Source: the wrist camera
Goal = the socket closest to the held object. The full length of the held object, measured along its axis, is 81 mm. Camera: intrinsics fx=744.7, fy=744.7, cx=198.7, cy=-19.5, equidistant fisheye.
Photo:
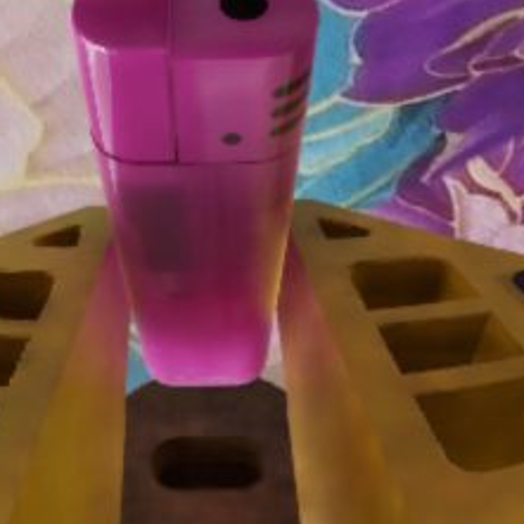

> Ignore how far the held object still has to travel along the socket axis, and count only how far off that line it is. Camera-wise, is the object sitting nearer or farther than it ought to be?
farther

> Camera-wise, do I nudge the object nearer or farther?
nearer

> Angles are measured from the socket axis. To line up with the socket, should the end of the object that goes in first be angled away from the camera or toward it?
toward

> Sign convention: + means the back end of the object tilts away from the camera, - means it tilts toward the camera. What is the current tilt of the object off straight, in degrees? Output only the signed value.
-14
